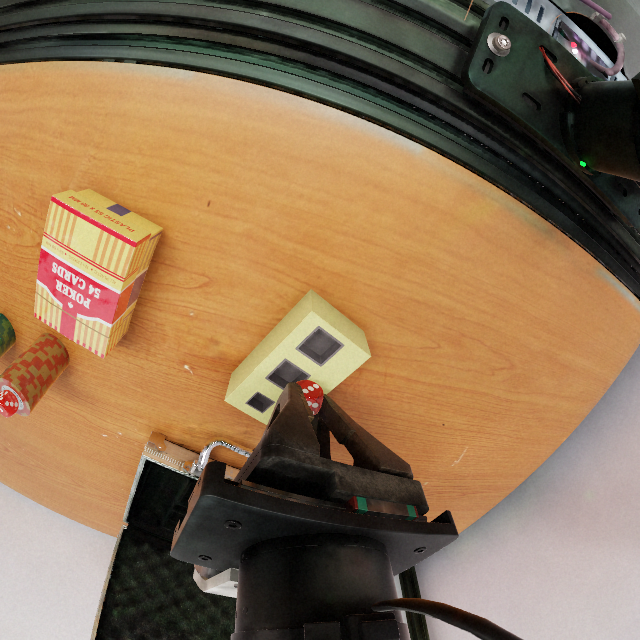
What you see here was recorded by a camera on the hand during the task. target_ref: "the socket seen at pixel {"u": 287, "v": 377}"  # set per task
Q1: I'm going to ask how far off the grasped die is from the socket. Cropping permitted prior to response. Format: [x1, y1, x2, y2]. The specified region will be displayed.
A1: [260, 310, 390, 440]
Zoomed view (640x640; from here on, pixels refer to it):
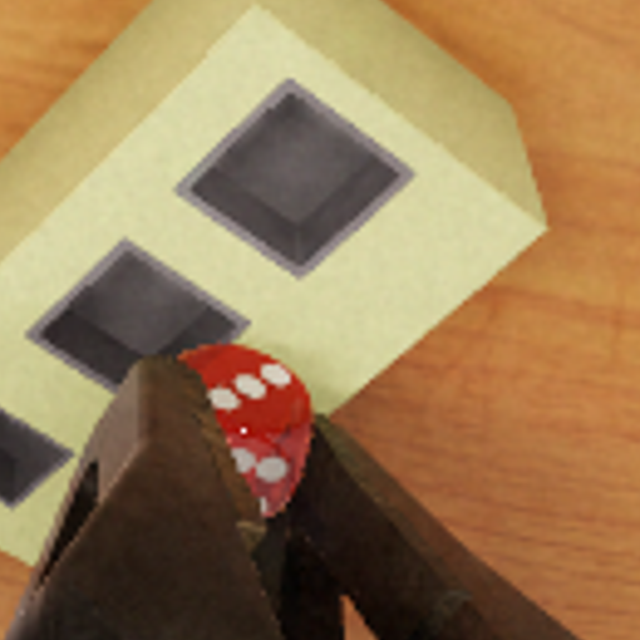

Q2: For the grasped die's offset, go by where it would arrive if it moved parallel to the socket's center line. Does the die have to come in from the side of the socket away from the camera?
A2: No

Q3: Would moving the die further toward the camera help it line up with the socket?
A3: No

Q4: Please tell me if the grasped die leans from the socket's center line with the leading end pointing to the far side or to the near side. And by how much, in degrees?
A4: 1.6° to the far side

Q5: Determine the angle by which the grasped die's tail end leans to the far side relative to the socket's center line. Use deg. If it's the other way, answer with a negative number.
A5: -1.6

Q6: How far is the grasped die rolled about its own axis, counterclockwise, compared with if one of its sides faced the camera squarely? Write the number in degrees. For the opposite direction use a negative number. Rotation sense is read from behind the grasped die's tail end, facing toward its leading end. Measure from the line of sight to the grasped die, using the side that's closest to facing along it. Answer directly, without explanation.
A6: -22.3

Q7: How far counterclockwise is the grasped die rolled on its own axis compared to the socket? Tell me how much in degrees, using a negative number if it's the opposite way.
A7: 20.7

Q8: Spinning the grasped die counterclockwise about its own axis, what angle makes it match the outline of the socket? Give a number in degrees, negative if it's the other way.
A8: -20.7
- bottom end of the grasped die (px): (224, 392)
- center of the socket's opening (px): (137, 330)
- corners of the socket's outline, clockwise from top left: (37, 335), (126, 248), (238, 324), (148, 405)
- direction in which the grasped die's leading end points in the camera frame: [-0.07, -0.47, 0.88]
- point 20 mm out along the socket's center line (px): (131, 432)
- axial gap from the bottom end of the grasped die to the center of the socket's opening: 16.7 mm
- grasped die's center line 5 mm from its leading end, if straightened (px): (225, 419)
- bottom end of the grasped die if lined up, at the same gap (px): (132, 415)
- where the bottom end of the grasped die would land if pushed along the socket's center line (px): (223, 307)
